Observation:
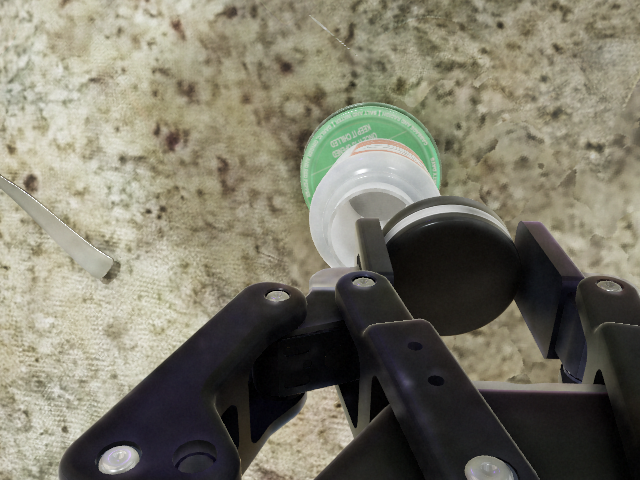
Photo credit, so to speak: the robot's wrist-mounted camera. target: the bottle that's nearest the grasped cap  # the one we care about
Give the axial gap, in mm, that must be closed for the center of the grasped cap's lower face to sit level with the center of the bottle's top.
Hard to tell when looking along the axis: roughly 10 to 30 mm. A side view would settle it.
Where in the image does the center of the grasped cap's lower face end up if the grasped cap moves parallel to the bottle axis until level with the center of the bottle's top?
(435, 238)
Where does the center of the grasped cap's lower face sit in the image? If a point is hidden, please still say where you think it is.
(441, 254)
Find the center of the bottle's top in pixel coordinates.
(374, 235)
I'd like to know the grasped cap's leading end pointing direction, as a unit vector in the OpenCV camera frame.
[0.03, -0.53, 0.85]
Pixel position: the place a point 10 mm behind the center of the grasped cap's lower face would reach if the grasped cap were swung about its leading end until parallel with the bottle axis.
(444, 264)
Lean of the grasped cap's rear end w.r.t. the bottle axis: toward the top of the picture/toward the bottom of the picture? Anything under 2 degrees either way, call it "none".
down
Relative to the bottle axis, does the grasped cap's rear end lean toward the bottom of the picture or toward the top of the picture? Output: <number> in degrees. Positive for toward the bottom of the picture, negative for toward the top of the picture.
+18
